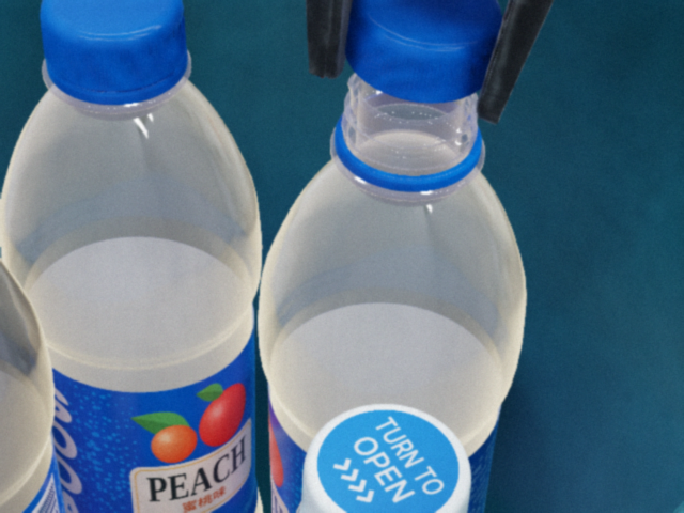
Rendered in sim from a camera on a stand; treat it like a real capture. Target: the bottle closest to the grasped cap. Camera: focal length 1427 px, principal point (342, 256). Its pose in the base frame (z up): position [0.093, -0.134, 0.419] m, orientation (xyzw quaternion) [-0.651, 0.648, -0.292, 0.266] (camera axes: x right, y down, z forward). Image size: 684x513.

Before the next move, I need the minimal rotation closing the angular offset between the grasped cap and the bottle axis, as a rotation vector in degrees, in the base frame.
[-4, 3, 0]
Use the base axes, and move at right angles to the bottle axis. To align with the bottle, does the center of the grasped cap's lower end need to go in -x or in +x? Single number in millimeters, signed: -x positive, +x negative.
+5.2
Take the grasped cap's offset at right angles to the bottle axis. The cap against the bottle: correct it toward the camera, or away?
toward the camera
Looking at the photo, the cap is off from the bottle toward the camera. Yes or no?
No
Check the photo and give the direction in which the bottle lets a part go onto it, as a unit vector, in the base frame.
[0.00, 0.00, -1.00]
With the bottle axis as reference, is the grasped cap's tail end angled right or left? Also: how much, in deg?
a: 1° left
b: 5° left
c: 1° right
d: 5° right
d
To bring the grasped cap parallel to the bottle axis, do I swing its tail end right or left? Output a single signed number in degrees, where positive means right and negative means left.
-5
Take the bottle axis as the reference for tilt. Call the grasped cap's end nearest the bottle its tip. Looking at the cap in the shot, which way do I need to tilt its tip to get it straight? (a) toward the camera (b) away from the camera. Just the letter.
a
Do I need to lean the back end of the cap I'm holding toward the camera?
No.
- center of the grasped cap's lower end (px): (419, 54)
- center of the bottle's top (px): (412, 85)
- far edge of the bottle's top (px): (416, 50)
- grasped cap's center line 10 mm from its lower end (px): (426, 14)
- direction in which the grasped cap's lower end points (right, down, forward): [-0.11, 0.68, 0.72]
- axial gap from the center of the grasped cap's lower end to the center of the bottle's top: 4.1 mm
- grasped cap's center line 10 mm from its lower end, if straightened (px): (422, 12)
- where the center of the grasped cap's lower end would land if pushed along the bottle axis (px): (417, 70)
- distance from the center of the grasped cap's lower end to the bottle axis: 5.3 mm
